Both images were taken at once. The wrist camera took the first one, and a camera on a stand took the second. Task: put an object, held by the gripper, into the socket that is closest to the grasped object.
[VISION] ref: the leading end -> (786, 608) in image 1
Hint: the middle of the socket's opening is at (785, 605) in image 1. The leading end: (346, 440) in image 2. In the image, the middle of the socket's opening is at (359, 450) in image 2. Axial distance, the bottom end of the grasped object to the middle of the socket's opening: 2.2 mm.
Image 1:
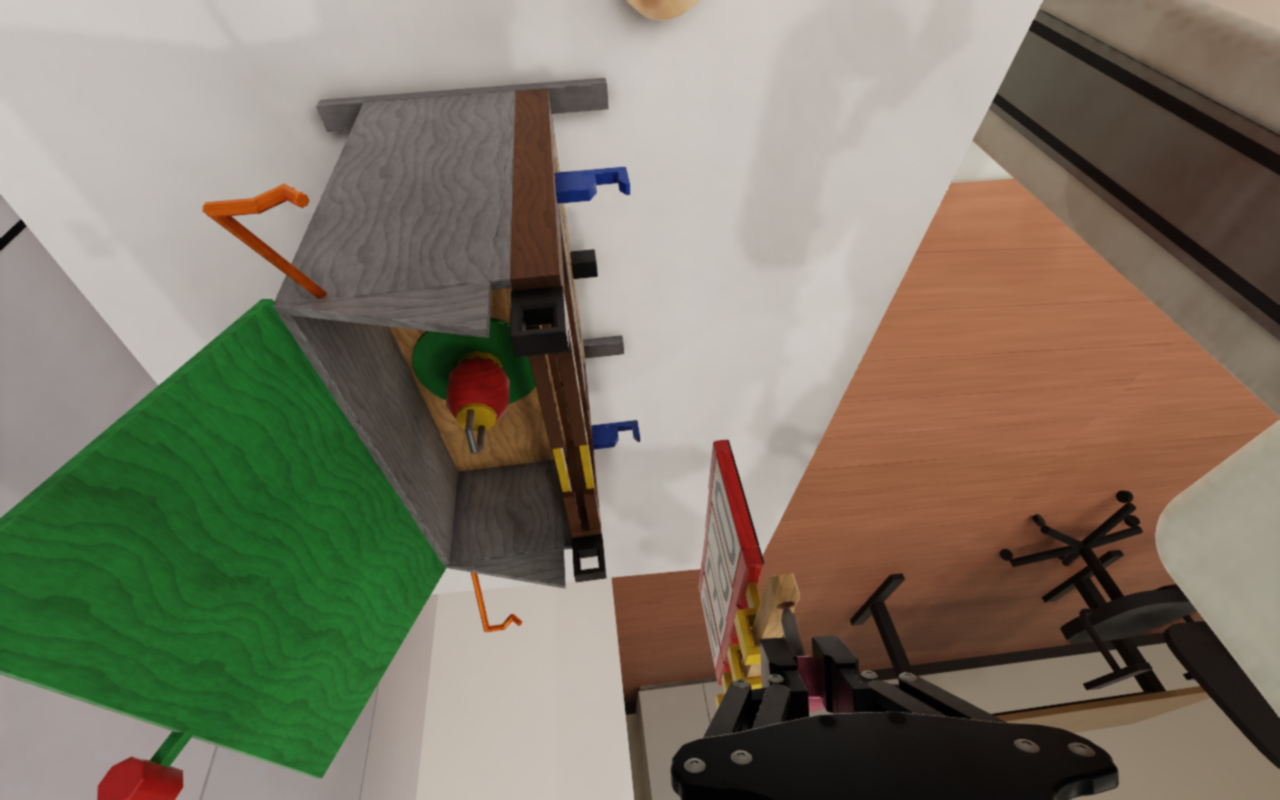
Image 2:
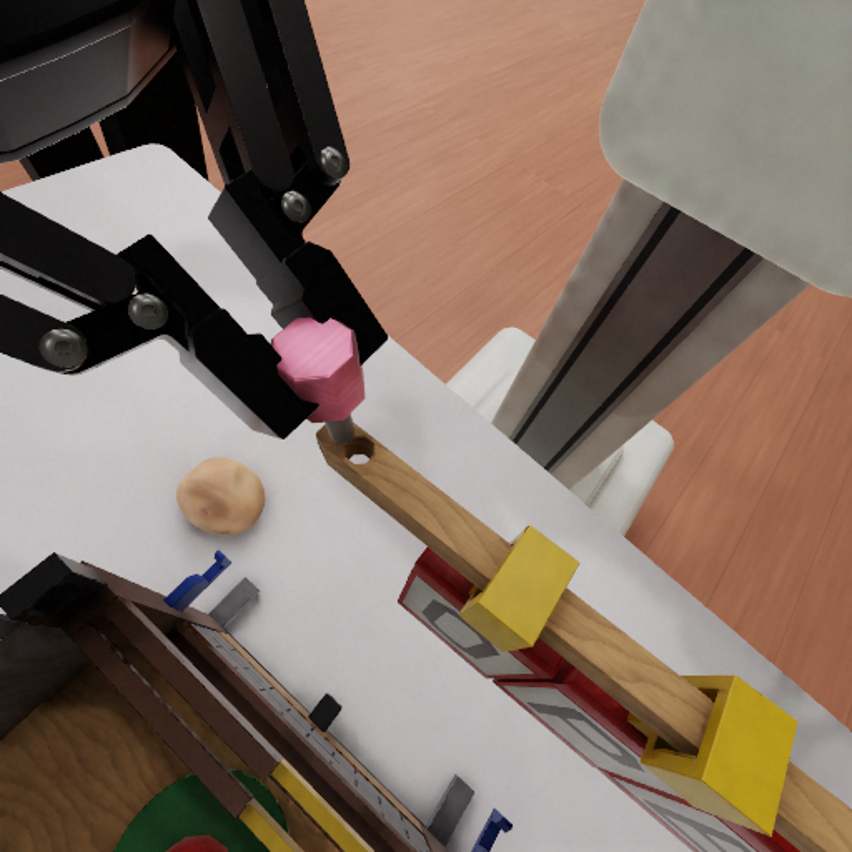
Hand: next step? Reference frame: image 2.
Swing the object's rear end 8 deg right, pivoting on its leading end. Shift the object 3 mm right and 1 mm closer to the camera. Then slide it straight in.
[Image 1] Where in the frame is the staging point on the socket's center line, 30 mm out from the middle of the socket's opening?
(812, 696)
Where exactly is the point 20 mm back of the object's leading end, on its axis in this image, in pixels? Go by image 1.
(799, 666)
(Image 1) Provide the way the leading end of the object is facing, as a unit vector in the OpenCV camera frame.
[-0.03, -0.68, 0.73]
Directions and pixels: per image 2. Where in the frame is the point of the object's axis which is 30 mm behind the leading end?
(314, 353)
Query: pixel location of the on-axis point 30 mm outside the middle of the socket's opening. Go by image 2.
(361, 368)
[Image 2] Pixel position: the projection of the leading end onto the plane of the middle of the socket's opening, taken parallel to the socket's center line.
(346, 445)
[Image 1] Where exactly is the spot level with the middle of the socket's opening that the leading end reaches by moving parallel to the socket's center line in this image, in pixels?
(784, 602)
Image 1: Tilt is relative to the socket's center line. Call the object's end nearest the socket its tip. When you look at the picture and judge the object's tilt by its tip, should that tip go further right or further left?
The tip should go further left.
